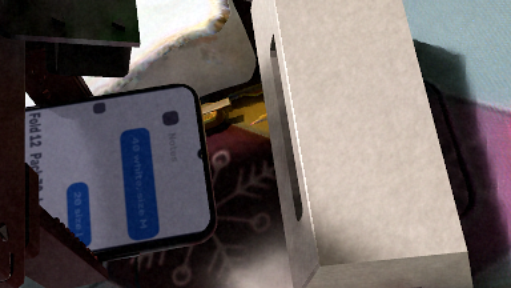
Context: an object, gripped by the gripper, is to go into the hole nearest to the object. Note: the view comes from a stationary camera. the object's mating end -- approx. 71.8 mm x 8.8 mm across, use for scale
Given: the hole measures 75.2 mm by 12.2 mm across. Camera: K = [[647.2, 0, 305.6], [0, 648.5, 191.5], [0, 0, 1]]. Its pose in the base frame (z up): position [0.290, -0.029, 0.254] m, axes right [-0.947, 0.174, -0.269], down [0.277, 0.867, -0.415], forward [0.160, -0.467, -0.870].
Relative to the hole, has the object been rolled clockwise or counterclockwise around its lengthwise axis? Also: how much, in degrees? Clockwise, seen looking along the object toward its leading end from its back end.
Counterclockwise, 1°
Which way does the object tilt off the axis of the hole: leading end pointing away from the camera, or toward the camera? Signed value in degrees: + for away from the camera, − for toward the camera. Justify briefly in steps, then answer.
If it were straight, the object would be seen about 85° from end-on
It's seen about 94° from end-on
Its back end leans 94 - 85 = 9° away from the camera, so its leading end points toward the camera
Answer: -9
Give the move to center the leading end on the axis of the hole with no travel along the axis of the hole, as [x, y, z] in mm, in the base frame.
[-13.7, 8.0, 28.7]
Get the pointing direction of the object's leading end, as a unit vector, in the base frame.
[-0.97, 0.00, -0.25]
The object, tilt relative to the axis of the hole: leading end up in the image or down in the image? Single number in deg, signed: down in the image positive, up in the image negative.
-6
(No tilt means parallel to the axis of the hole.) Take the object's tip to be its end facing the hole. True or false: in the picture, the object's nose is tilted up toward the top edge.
True
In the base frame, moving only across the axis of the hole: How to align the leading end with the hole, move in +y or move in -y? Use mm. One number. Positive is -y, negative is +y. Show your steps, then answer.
Move down in the image ≈ -10.9 mm, along [0.24, 0.83, -0.50]
Move away from the camera ≈ -31.0 mm, along [0.36, -0.55, -0.75]
y: -10.9 × 0.83 + -31.0 × -0.55 = 8.0 mm
Answer: -8.0
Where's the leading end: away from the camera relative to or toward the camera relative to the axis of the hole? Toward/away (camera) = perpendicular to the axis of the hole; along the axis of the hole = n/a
Away
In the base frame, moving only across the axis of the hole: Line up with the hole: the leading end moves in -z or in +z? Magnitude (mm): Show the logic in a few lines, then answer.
Move down in the image ≈ -10.9 mm, along [0.24, 0.83, -0.50]
Move away from the camera ≈ -31.0 mm, along [0.36, -0.55, -0.75]
z: -10.9 × -0.5 + -31.0 × -0.75 = 28.7 mm
Answer: +z, 28.7 mm
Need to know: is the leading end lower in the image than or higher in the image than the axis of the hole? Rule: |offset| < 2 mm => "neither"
Lower
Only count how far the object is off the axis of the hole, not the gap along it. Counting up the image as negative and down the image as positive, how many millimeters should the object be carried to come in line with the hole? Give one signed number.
-10.9 mm
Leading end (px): [208, 157]
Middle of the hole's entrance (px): [284, 125]
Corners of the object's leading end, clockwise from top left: [198, 87], [201, 97], [219, 231], [217, 224]
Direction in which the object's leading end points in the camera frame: [0.98, -0.17, 0.07]
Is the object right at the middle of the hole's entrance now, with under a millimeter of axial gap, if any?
No
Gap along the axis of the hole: 26.2 mm
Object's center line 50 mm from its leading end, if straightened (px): [80, 165]
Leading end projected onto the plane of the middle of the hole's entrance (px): [271, 153]
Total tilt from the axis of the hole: 11°
